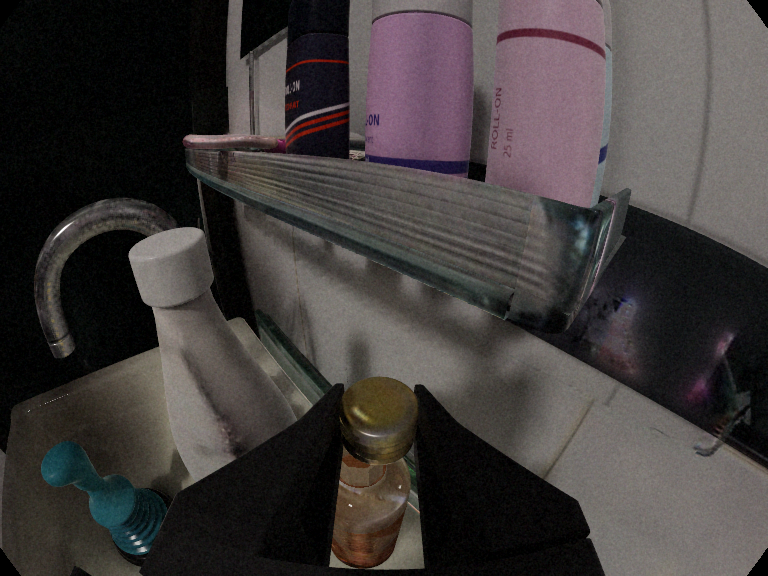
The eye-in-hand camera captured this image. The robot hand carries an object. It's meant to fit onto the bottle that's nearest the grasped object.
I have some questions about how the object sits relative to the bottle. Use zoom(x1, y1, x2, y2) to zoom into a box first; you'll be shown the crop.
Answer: zoom(330, 390, 460, 520)
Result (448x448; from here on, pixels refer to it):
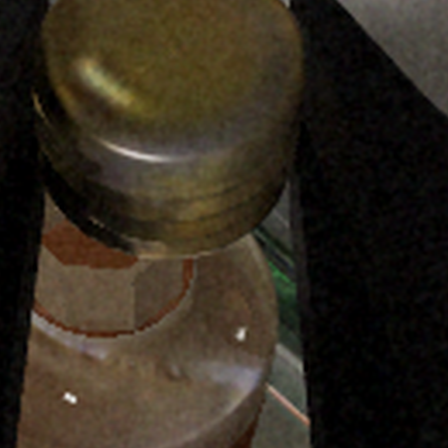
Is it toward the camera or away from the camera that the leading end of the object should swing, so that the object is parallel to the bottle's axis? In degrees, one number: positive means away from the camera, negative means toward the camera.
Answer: -4.5
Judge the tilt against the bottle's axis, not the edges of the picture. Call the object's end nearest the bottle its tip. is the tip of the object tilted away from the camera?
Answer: yes
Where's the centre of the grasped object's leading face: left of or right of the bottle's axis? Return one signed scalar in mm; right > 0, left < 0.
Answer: 7
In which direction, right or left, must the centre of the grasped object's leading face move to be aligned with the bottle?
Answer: Left
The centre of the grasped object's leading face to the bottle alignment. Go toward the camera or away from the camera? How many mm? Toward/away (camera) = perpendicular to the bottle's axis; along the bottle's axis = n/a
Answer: Away, 3 mm
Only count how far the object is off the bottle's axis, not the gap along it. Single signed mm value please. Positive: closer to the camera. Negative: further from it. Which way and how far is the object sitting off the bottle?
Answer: 3
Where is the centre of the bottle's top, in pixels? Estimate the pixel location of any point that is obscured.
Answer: (99, 206)
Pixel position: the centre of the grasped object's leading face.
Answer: (164, 147)
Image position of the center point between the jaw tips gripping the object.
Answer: (169, 24)
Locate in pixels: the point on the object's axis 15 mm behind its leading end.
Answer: (167, 67)
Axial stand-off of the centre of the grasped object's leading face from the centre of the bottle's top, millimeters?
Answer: 17 mm
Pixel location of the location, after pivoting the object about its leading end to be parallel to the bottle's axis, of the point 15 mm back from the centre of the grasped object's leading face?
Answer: (166, 57)
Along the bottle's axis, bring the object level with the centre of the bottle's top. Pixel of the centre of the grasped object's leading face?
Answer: (162, 230)
